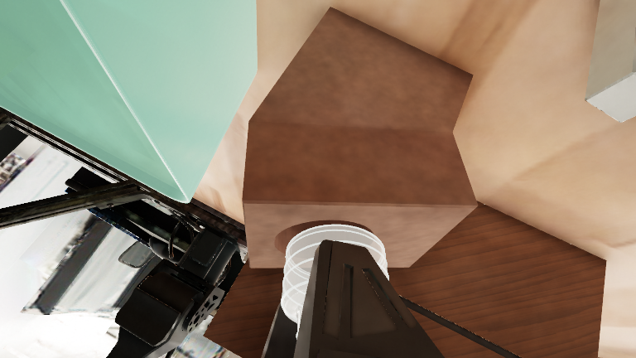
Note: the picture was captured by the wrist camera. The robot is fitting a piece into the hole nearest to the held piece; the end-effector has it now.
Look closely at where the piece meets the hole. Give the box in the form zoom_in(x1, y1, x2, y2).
zoom_in(240, 148, 450, 358)
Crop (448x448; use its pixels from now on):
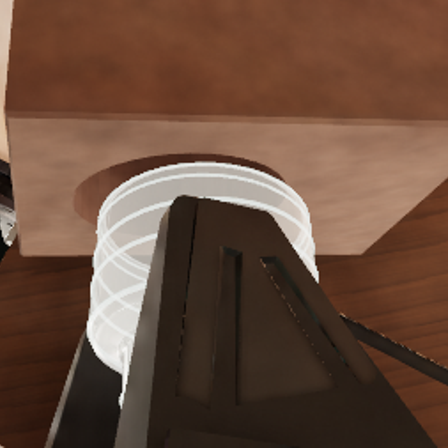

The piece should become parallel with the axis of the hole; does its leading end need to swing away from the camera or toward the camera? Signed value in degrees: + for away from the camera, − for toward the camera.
-13

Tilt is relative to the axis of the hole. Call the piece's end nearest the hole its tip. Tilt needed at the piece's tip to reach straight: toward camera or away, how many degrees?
Toward, 13°

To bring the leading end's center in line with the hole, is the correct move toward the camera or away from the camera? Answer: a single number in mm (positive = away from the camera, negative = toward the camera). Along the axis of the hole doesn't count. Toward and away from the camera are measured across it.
0.2

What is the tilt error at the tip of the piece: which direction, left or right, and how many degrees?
Right, 3°
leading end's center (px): (203, 225)
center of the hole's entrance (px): (179, 200)
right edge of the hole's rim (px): (286, 193)
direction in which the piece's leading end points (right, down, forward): [0.03, -0.70, 0.71]
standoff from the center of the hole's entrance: 3.9 mm
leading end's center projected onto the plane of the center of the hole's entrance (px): (201, 198)
